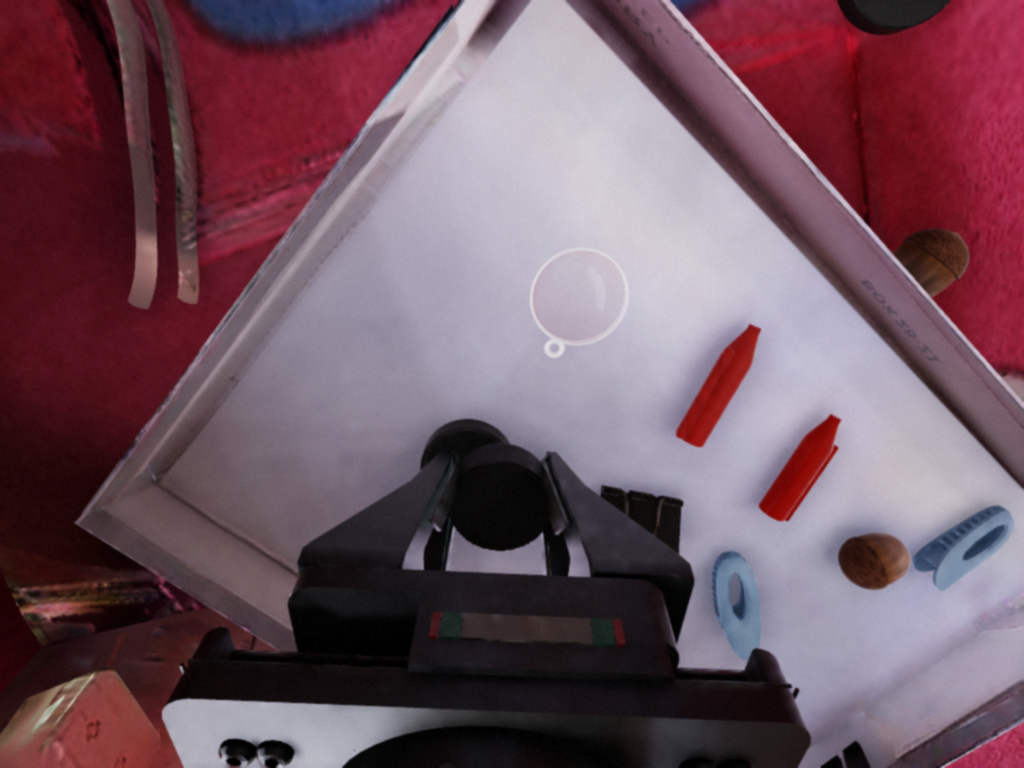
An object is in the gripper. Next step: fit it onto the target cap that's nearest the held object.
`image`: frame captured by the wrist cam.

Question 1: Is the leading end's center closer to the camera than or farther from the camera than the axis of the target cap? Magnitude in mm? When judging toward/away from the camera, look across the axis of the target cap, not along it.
farther, 1.4 mm
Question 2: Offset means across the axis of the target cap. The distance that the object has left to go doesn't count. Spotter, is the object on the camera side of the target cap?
No
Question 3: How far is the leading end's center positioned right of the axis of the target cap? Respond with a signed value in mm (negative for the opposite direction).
11.4
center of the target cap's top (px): (467, 470)
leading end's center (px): (500, 486)
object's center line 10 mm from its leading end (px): (500, 503)
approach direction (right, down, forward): [-0.01, -0.33, 0.94]
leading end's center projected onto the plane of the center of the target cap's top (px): (501, 476)
